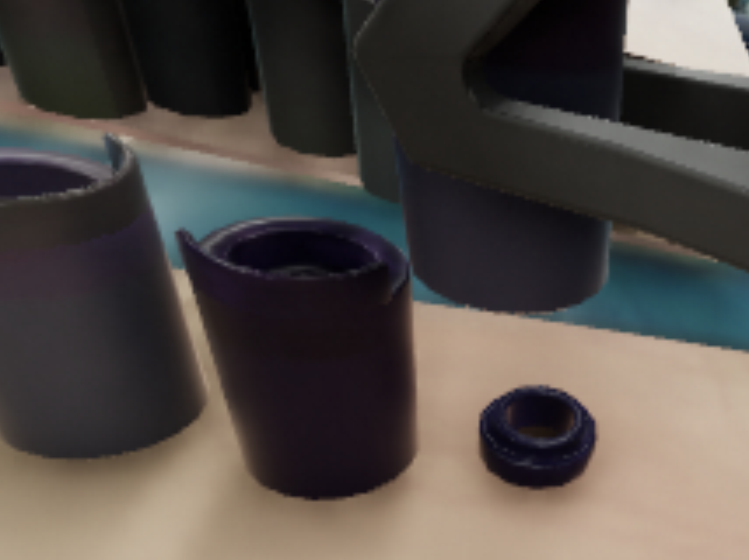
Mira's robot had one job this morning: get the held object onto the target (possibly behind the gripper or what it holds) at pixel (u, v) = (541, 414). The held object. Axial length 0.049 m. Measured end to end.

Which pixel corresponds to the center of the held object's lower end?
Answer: (513, 266)
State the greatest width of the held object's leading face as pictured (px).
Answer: 198 px
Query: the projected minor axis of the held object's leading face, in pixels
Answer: 92 px
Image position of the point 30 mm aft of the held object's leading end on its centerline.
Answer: (508, 70)
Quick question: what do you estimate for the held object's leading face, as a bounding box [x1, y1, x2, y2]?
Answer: [410, 224, 606, 317]
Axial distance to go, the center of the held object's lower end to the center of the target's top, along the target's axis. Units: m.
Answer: 0.041 m
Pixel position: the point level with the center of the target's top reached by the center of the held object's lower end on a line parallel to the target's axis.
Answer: (502, 440)
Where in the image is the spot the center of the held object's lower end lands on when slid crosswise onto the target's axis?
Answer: (560, 247)
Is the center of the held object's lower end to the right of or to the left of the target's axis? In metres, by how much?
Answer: left, 0.007 m
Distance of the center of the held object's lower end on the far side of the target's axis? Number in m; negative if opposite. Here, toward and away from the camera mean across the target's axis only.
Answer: -0.009
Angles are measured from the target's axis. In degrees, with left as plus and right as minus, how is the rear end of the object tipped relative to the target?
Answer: +4.3°
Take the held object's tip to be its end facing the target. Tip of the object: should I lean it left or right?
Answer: Left.
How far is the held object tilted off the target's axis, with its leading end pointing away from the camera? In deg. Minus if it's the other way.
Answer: -2.1
